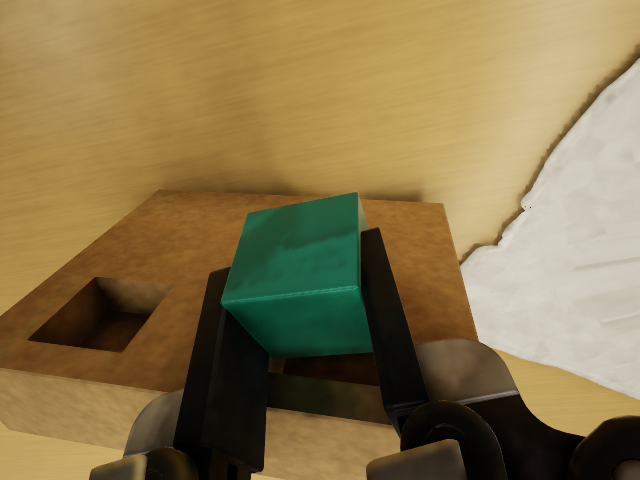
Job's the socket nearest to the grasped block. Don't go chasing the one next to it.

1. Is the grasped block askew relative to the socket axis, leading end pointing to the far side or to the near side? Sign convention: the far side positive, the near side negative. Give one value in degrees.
13
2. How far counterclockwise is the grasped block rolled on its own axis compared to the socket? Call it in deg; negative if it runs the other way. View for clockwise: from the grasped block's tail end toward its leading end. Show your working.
Across its leading end, its midline runs from (279, 313) to (381, 302)
Matched to the socket, that would run from (279, 311) to (381, 305)
So it's rolled about 3° counterclockwise
Final answer: 3
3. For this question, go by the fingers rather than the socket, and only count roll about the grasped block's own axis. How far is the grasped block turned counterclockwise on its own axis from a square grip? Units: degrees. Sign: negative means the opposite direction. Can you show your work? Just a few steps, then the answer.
Across its leading end, its midline runs from (279, 313) to (381, 302)
Square in the fingers, that would run from (278, 319) to (380, 296)
So it's rolled about 8° clockwise
Final answer: -8
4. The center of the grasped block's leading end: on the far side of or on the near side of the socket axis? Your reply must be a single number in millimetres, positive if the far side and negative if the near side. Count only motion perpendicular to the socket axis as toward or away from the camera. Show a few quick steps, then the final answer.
Leading end at (328, 308), socket at (332, 334)
Gap along the axis ≈ 7.2 mm
Pushed straight in, it lands at (328, 326)
Its miss has a component of 8.0 px to the far side
Scale that way ≈ 2.74 px/mm
Offset = 8.0 / 2.74 = 2.9 mm
Final answer: 2.9
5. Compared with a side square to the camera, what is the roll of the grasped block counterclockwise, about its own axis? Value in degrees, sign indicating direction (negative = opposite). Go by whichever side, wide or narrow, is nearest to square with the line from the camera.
-28
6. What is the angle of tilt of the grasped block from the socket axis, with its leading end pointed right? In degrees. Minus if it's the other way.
16
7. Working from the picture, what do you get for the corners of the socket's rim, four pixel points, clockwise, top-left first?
(291, 295), (387, 304), (386, 387), (264, 371)
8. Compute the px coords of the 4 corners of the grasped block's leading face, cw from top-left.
(285, 274), (379, 262), (384, 352), (271, 360)
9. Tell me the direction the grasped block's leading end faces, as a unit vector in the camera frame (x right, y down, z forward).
[0.30, 0.66, 0.69]
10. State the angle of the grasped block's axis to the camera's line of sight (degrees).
36°
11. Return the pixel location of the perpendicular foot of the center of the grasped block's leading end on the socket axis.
(331, 316)
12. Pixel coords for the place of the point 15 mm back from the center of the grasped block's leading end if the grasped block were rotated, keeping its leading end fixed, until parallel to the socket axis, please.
(327, 264)
